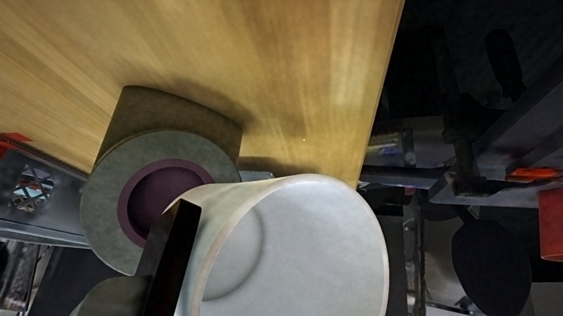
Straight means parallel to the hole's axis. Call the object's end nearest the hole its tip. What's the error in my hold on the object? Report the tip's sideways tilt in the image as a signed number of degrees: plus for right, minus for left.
-5°
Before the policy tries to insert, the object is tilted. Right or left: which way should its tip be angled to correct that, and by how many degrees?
Right, 5 degrees
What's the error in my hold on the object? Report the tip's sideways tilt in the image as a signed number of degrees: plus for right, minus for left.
-5°
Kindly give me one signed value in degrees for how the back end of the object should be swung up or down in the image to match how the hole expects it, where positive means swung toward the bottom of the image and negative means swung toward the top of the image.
+10°
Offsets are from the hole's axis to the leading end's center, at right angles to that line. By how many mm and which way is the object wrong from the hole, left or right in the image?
7 mm right
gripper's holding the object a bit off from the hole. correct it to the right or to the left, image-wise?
to the left
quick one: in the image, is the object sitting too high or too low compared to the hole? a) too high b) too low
a
